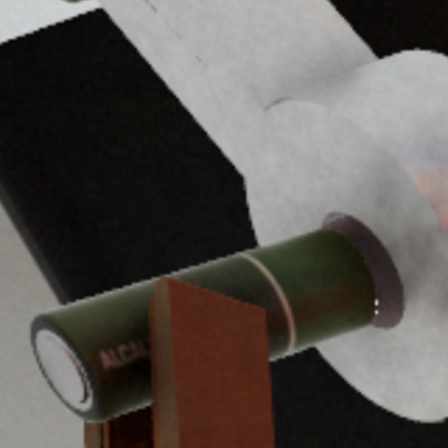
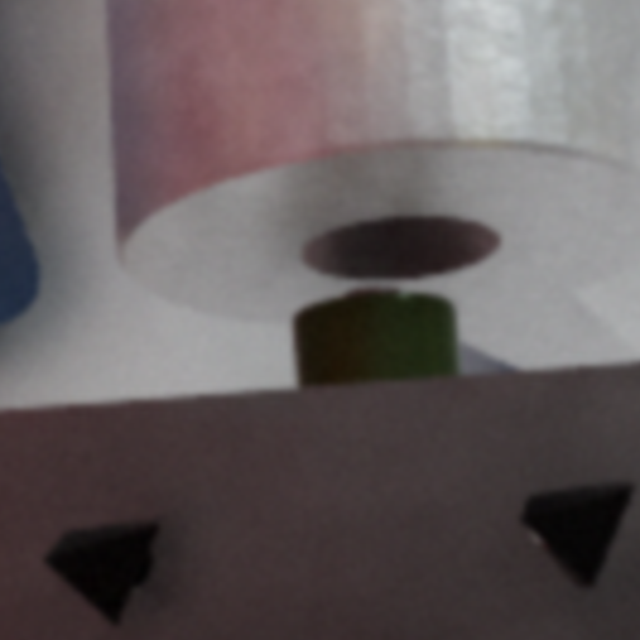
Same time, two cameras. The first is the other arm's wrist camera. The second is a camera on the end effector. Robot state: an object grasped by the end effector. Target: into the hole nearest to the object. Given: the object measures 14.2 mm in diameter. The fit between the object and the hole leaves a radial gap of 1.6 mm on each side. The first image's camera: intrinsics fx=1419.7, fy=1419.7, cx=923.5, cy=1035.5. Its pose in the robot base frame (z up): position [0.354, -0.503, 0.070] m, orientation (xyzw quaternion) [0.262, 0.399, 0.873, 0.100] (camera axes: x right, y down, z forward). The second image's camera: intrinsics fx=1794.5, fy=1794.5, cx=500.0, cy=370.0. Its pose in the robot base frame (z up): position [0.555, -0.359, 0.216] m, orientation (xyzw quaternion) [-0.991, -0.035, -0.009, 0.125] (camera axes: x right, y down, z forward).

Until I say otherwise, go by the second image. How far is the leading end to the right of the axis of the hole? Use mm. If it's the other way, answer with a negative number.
-2.7

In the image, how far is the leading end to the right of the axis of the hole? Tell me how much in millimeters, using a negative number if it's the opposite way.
-2.7

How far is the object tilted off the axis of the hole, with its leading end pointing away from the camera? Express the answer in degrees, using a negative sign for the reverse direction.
-6

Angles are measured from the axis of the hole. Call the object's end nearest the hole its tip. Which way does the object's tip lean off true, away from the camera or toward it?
Toward
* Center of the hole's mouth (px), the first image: [361, 272]
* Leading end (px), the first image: [354, 275]
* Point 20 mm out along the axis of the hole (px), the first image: [265, 319]
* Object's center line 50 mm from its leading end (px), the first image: [63, 370]
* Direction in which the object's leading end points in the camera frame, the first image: [0.55, -0.58, 0.60]
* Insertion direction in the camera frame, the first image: [0.51, -0.66, 0.55]
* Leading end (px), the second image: [372, 291]
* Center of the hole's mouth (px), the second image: [400, 250]
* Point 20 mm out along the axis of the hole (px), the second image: [419, 475]
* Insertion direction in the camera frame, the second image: [-0.09, -0.97, 0.24]
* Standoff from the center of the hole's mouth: 3.5 mm
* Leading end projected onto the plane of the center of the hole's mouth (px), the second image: [369, 252]
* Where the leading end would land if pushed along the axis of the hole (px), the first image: [370, 267]

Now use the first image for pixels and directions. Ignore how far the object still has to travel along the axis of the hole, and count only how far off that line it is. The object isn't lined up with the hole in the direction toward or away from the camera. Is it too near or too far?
Too near
